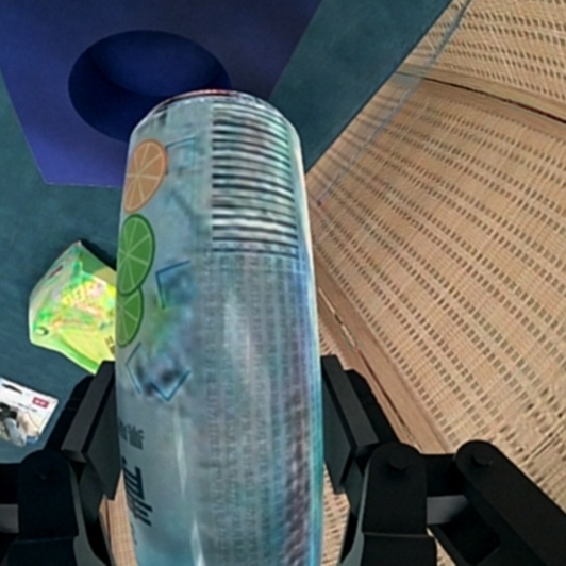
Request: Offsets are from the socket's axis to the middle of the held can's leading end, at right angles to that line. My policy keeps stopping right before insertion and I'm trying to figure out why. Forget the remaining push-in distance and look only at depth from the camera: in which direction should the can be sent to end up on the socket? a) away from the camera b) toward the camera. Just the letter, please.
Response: b

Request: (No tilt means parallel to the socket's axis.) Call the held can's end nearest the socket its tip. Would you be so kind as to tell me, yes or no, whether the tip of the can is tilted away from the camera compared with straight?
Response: No

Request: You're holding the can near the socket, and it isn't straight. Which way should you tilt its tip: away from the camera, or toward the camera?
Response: away

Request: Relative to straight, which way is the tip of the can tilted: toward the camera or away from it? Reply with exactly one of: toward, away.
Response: toward

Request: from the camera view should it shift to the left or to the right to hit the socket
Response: to the left
